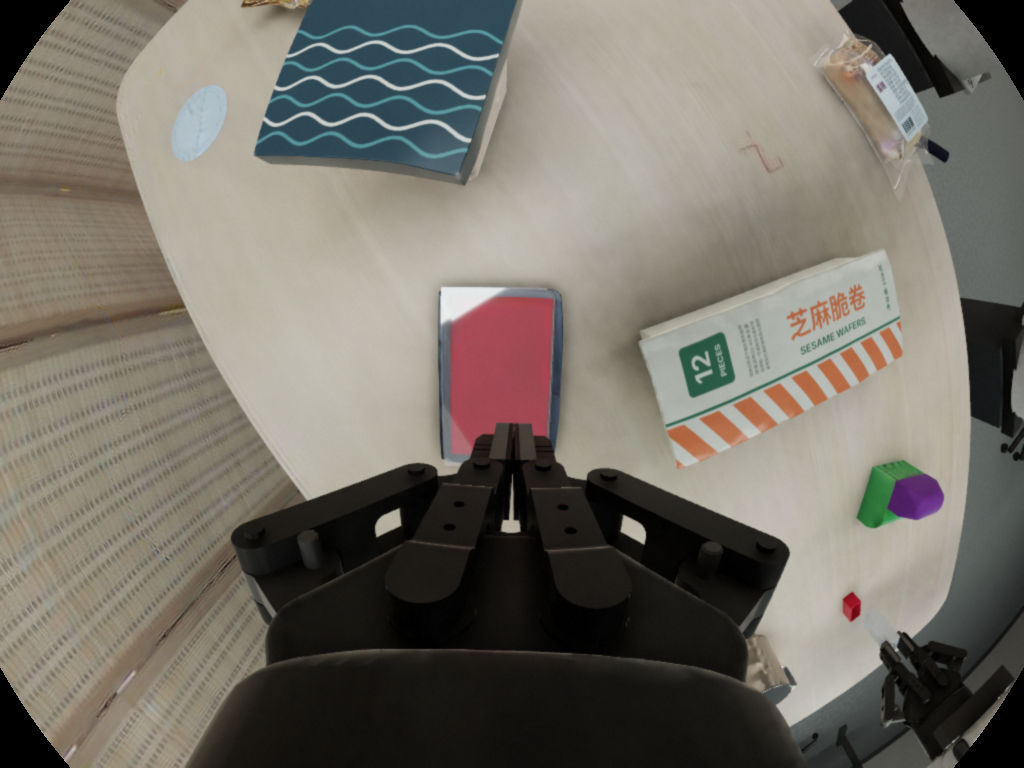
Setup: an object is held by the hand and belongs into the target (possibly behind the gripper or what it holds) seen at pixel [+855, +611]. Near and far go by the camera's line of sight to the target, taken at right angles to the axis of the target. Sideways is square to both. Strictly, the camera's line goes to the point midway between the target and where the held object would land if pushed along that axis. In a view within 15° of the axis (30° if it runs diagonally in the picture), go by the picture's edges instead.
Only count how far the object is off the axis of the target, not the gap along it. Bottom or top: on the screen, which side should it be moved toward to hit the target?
bottom

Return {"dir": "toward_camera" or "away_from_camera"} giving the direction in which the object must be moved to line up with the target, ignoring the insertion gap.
{"dir": "toward_camera"}
